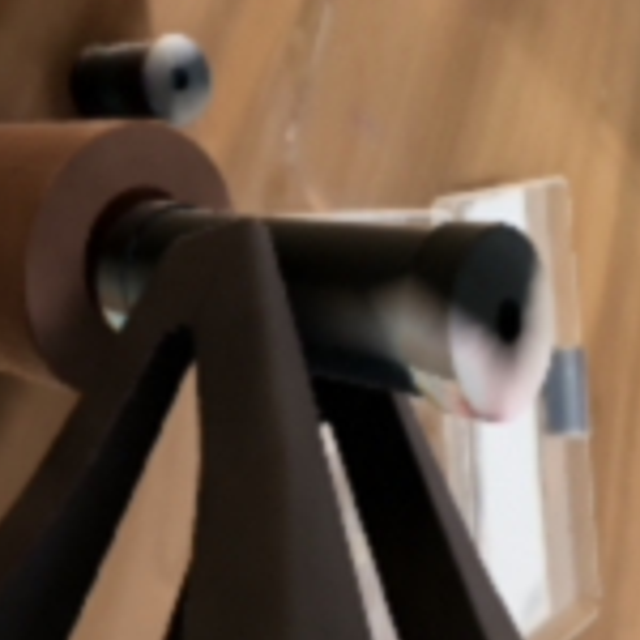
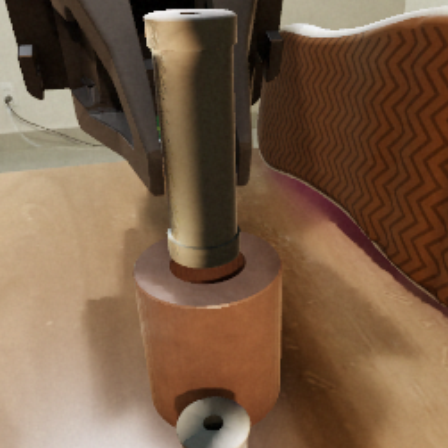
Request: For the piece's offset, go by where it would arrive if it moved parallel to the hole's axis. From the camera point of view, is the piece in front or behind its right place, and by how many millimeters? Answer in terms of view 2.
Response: Behind, 1.6 mm
